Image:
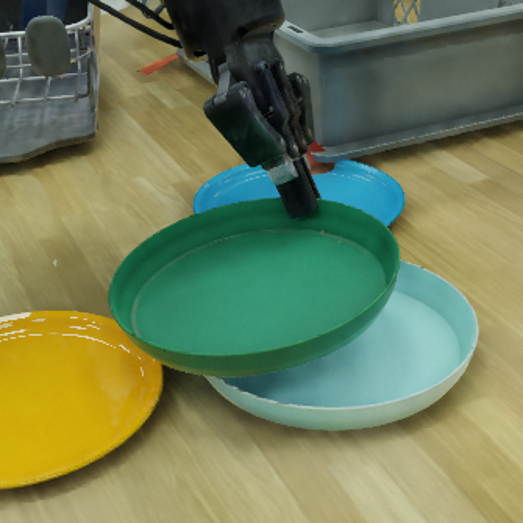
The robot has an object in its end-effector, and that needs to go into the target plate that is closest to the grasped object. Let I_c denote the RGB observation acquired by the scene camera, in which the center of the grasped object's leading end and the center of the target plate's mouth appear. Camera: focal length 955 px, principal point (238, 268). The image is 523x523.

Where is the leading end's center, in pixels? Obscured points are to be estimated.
(257, 296)

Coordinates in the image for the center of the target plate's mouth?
(330, 319)

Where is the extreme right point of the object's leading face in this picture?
(389, 280)

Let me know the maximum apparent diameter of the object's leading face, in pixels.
263 px

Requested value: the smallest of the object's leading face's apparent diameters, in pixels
142 px

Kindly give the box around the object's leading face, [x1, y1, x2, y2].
[128, 231, 389, 379]

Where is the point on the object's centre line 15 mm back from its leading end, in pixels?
(253, 277)

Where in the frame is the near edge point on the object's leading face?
(255, 377)

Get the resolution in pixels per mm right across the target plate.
1.6

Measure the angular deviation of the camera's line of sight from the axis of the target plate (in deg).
57°

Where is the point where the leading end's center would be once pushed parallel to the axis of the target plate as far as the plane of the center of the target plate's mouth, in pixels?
(258, 317)

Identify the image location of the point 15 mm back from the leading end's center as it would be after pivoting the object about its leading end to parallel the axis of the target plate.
(256, 276)

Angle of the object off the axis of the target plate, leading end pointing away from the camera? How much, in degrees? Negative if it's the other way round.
+2

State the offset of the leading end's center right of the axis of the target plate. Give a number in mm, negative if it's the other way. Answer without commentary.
-46.2

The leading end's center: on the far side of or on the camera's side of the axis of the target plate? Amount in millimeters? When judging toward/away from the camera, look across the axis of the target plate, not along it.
far side, 4.4 mm

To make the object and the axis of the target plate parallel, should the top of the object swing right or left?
right
